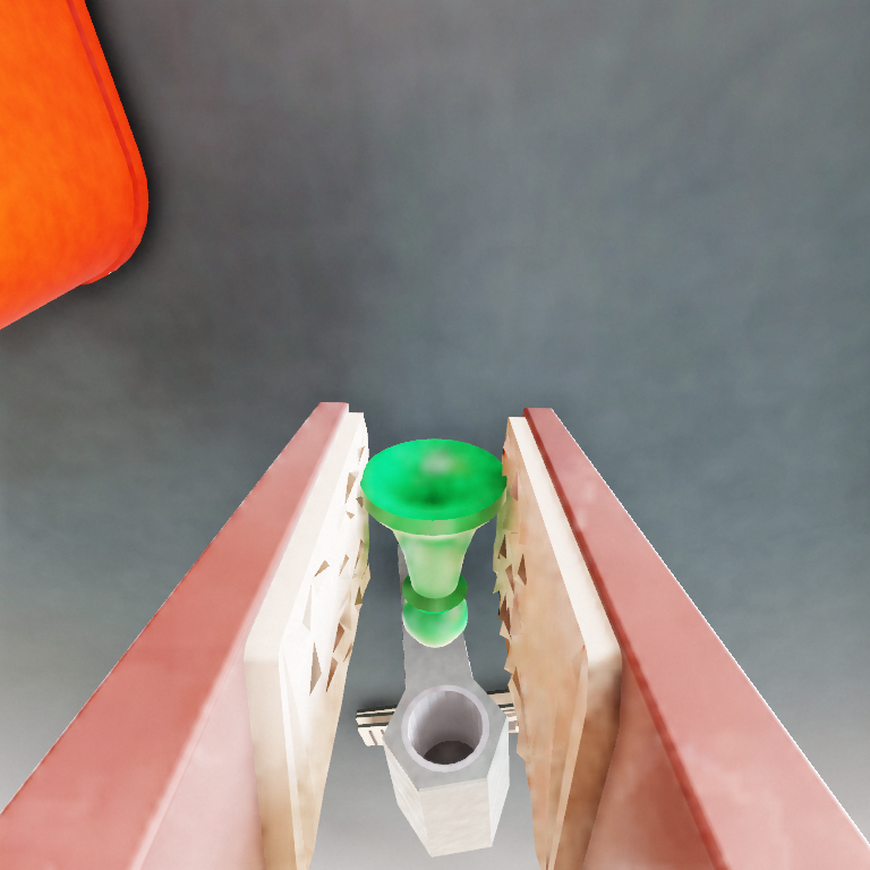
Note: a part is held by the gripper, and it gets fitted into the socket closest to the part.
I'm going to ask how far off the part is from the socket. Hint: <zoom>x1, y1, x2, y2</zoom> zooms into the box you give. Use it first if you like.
<zoom>220, 470, 620, 870</zoom>
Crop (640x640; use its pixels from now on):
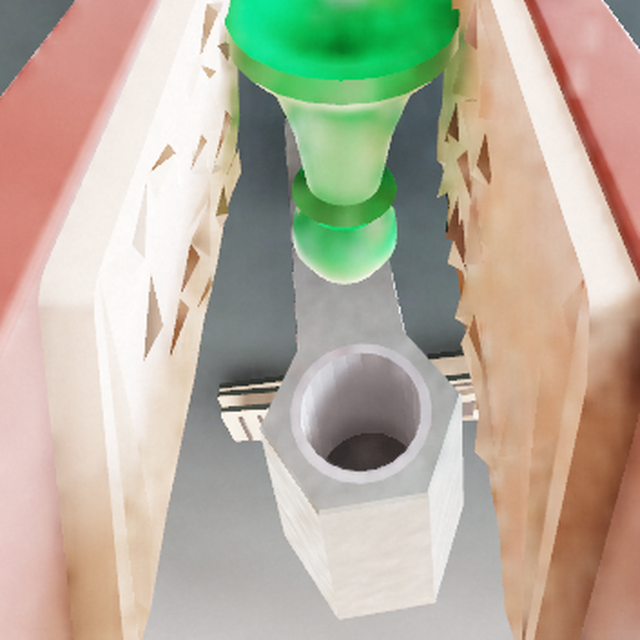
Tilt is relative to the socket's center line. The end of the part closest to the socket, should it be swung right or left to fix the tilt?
It should be swung right.
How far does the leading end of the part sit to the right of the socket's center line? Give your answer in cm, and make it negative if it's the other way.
0.0
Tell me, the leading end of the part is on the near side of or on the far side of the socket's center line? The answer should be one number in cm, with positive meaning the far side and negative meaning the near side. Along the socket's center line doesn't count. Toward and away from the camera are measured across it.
0.0
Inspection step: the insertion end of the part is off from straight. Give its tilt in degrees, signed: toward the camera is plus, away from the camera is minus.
3.3°
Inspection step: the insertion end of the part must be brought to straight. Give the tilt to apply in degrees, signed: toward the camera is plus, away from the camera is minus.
-3.3°
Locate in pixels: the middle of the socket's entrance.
(360, 408)
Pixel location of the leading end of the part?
(344, 262)
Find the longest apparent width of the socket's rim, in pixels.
122
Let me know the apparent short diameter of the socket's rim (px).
118
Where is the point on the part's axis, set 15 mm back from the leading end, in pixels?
(343, 128)
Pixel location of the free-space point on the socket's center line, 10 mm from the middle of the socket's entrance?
(353, 350)
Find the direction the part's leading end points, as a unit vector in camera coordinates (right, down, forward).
[0.01, 0.87, 0.48]
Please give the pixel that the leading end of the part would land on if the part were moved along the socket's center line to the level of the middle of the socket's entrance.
(362, 408)
